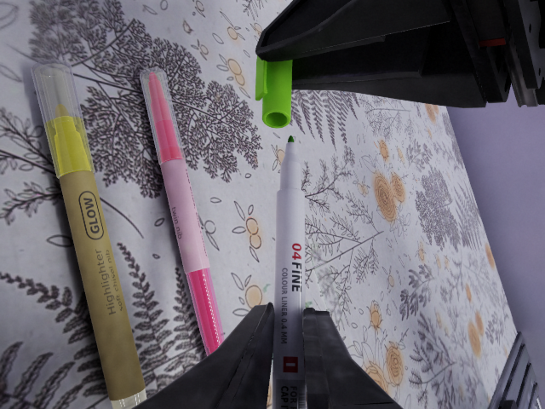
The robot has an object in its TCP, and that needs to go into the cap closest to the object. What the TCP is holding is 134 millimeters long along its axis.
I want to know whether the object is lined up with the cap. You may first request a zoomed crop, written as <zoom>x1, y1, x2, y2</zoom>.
<zoom>220, 80, 350, 210</zoom>
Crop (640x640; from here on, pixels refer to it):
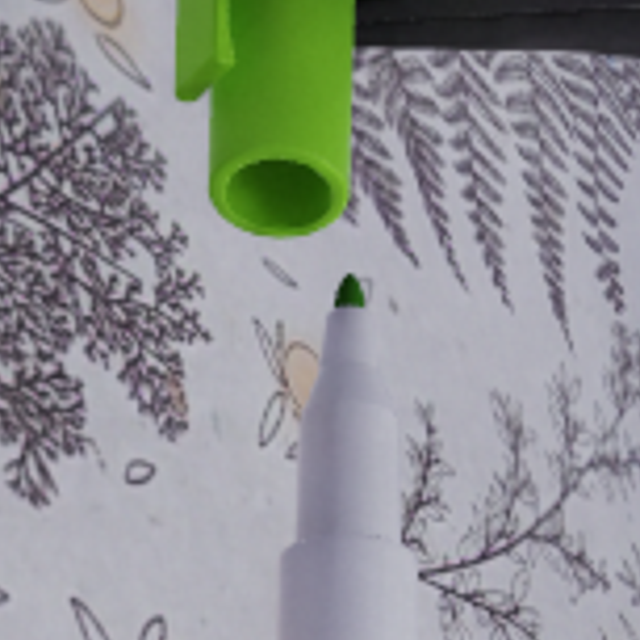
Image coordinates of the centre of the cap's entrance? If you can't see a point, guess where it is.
[278, 194]
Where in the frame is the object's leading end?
[350, 274]
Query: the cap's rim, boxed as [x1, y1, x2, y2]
[224, 159, 331, 227]
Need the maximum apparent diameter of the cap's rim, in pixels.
107 px
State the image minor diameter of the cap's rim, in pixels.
68 px
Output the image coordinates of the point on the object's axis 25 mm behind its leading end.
[347, 578]
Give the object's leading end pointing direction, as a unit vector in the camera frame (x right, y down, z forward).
[0.02, -0.93, 0.35]
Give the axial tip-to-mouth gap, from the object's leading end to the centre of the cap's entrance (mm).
7.4 mm
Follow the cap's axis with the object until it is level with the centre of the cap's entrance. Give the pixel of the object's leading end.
[351, 197]
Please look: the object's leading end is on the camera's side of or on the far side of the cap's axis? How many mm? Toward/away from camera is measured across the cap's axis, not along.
Far side, 0.1 mm
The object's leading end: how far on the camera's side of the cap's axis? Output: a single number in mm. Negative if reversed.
-0.1
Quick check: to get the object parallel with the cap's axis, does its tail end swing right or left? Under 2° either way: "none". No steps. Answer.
none
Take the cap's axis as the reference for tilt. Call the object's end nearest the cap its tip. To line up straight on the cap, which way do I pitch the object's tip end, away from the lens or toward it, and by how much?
Away from the lens, 7°
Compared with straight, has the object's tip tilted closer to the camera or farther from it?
Closer to the camera.
